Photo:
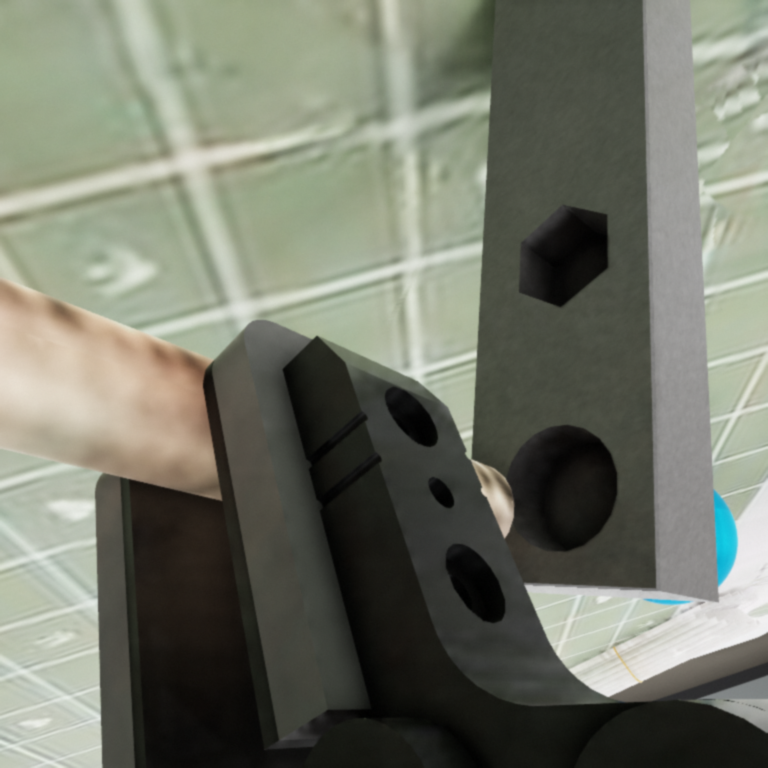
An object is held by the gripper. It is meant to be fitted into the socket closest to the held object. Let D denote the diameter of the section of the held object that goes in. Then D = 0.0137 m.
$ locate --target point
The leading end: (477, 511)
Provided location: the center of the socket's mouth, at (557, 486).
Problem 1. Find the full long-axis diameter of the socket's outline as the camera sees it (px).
128 px
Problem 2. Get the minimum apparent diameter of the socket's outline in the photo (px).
111 px
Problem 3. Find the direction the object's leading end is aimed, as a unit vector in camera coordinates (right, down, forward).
[0.68, 0.30, 0.67]
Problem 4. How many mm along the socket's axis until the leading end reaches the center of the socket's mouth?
6.1 mm
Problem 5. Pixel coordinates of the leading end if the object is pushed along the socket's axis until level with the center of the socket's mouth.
(501, 518)
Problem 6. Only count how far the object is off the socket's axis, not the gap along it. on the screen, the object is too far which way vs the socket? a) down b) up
a
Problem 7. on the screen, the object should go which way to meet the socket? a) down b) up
b
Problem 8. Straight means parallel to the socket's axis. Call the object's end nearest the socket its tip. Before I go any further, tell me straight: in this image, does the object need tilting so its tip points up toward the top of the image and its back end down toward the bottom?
Yes
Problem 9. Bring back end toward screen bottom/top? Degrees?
Toward screen bottom, 2°
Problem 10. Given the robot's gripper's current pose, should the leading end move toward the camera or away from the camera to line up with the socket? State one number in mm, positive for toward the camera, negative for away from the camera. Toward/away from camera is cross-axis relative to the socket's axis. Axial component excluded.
+8.1
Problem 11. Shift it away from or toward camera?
Toward
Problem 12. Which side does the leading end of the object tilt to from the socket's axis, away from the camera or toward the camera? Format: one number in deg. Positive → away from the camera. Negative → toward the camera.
0
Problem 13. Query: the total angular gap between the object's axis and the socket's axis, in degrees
2°
